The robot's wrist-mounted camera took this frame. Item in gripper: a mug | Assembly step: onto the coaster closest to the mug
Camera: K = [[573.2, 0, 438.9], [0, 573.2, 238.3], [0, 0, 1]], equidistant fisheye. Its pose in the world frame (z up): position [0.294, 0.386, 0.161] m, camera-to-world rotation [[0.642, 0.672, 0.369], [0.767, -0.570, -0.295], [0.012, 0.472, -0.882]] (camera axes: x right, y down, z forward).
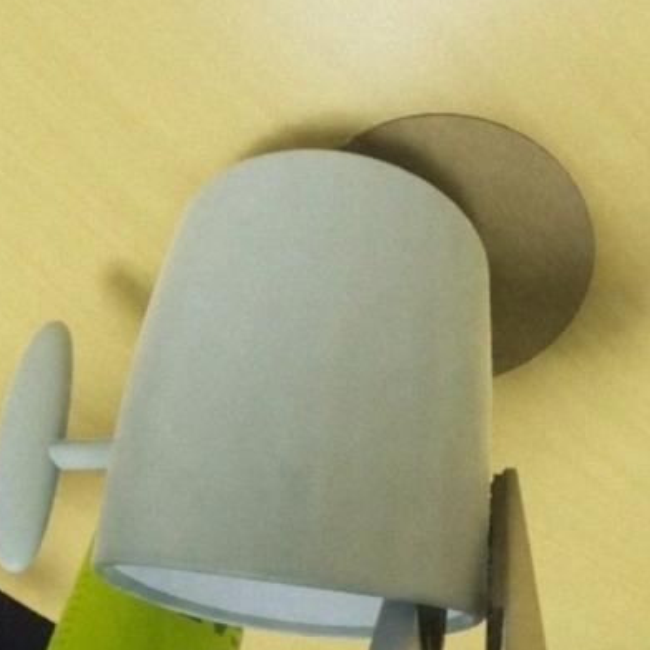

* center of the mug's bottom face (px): [328, 276]
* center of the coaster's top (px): [439, 270]
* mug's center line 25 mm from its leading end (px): [317, 348]
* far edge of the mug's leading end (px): [327, 362]
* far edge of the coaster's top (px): [418, 386]
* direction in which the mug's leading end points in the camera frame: [-0.01, -0.70, 0.72]
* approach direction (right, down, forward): [-0.01, -0.47, 0.88]
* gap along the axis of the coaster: 19 mm
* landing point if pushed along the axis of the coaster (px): [338, 244]
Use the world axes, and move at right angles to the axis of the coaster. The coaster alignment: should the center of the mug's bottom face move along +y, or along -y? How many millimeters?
18 mm +y
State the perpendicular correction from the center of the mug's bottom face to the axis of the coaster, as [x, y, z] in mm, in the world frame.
[27.9, 18.1, 0.0]
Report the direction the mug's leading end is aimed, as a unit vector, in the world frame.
[-0.21, 0.18, -0.96]
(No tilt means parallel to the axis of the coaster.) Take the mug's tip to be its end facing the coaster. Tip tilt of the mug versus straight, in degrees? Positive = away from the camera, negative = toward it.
-15.7°
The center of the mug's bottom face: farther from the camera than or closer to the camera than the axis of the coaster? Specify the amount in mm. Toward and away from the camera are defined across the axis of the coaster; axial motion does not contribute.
5 mm closer
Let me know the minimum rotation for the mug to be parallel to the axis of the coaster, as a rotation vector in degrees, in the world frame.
[-10, -12, 0]
